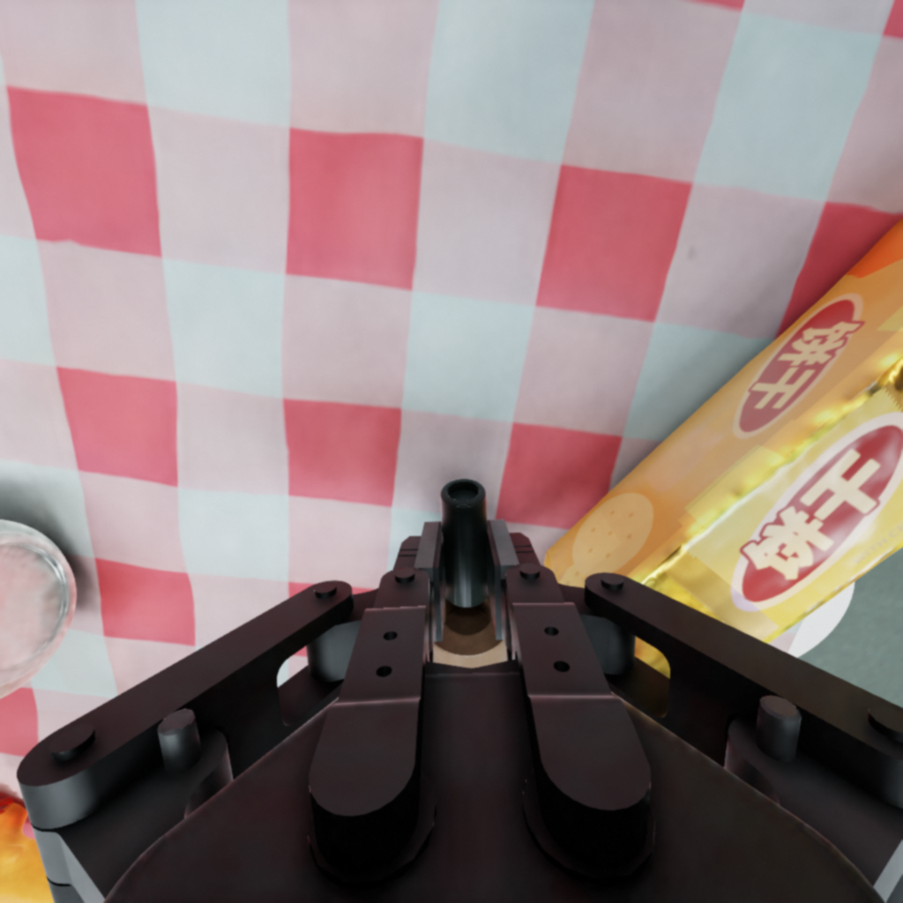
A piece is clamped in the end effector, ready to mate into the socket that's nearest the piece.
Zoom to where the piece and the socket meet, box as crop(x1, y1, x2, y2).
crop(330, 440, 560, 670)
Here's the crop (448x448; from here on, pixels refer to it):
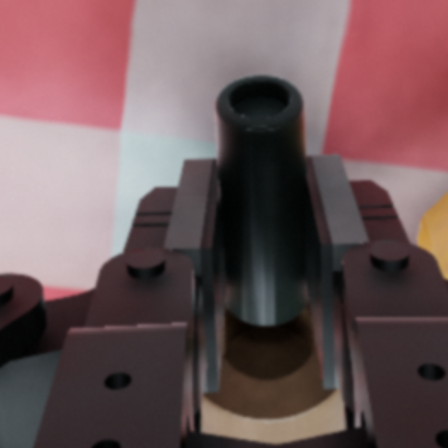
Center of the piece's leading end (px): [266, 290]
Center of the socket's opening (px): [266, 333]
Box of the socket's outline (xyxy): [217, 292, 316, 379]
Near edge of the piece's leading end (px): [268, 327]
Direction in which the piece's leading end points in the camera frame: [0.04, 0.85, 0.52]
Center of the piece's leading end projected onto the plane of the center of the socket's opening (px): [267, 311]
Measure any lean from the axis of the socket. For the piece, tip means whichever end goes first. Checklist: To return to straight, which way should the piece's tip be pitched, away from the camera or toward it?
The tip should be pitched 4° away from the camera.
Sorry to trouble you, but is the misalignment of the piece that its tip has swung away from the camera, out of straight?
No
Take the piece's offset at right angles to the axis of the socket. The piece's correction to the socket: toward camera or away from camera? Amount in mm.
Toward camera, 5 mm.
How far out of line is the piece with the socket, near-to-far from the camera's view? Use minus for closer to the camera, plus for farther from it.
+5 mm
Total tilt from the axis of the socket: 4°
